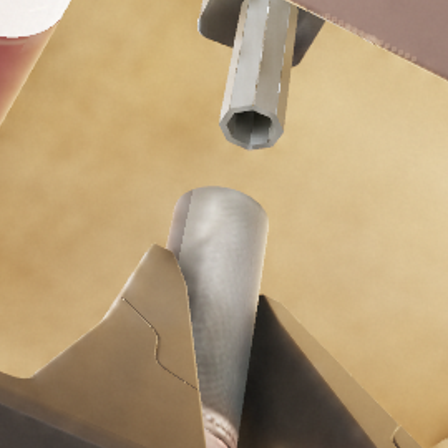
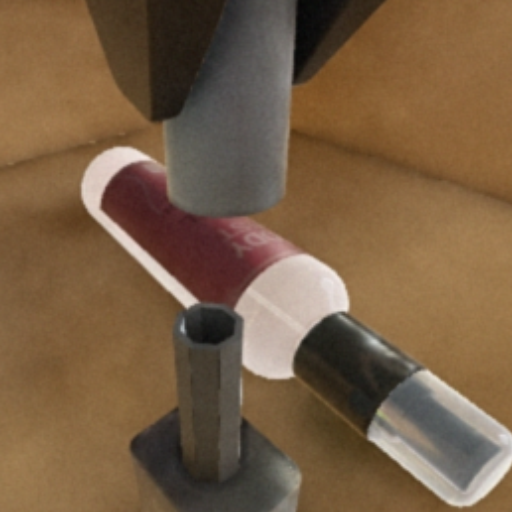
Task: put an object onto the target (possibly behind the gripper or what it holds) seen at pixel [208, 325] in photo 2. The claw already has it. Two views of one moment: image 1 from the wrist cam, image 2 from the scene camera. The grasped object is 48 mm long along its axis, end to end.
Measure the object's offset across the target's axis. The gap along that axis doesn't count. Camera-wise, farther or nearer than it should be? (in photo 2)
Farther

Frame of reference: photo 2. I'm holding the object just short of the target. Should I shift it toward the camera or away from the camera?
I should shift it toward the camera.

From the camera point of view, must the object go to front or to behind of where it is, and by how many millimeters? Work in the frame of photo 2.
To front, 1.5 mm

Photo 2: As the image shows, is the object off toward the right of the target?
Yes

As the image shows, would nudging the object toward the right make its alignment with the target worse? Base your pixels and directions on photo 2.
Yes

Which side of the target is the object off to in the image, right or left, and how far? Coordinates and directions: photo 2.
Right, 2.9 mm
